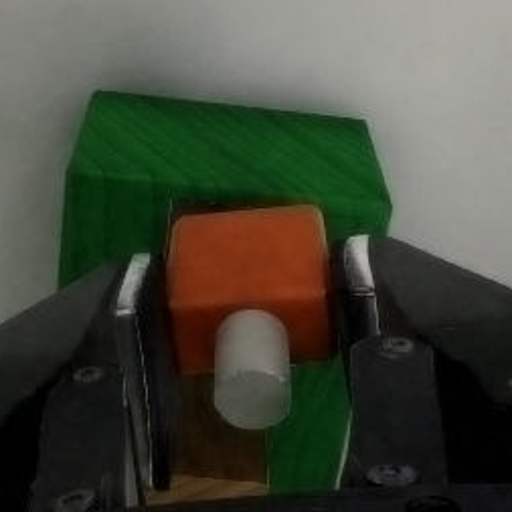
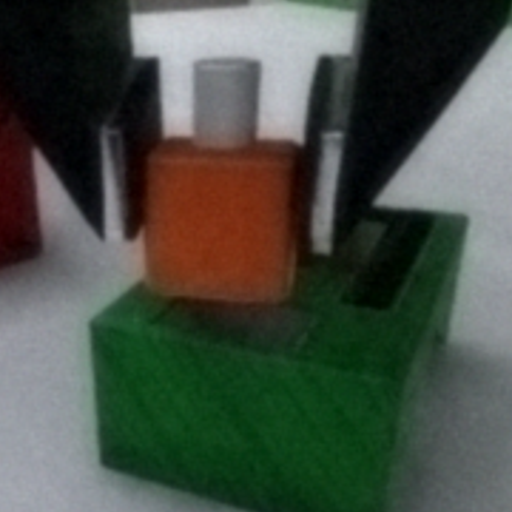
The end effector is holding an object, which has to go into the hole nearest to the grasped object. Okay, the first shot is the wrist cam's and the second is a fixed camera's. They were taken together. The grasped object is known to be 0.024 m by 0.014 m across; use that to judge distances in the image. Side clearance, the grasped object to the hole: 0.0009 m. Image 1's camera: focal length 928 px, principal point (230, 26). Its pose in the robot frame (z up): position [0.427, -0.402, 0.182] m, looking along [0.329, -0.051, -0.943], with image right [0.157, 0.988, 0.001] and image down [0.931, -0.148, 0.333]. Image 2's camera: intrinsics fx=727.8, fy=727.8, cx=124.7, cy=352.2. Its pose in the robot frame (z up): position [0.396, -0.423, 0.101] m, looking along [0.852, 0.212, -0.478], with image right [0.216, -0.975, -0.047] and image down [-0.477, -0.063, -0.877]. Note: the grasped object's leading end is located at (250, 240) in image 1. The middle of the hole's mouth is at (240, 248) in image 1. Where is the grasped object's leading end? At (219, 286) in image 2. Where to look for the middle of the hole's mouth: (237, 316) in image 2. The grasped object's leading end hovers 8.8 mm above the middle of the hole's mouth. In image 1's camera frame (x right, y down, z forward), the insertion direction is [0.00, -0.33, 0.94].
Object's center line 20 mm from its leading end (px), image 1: (251, 319)
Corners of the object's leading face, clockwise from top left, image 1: (175, 212), (317, 199), (323, 267), (185, 280)
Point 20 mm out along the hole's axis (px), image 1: (241, 321)
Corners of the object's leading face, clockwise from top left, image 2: (161, 268), (290, 277), (285, 307), (145, 296)
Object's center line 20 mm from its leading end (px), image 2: (223, 169)
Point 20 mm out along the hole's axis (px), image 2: (240, 211)
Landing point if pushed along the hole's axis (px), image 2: (218, 332)
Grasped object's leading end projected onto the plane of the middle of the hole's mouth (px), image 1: (249, 212)
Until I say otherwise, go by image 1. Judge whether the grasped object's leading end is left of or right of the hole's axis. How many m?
Right, 0.0017 m
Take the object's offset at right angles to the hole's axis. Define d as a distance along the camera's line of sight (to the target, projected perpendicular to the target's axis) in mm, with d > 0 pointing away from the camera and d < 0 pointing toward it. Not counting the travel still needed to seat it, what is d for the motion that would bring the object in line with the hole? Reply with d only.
7.2
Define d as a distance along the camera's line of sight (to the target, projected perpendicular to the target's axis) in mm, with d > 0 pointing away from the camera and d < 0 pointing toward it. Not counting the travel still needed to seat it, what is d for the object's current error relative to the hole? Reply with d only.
-7.2
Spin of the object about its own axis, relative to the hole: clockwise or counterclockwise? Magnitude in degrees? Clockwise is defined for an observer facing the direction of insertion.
Counterclockwise, 14°
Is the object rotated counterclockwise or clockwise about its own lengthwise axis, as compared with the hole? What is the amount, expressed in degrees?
Counterclockwise, 14°
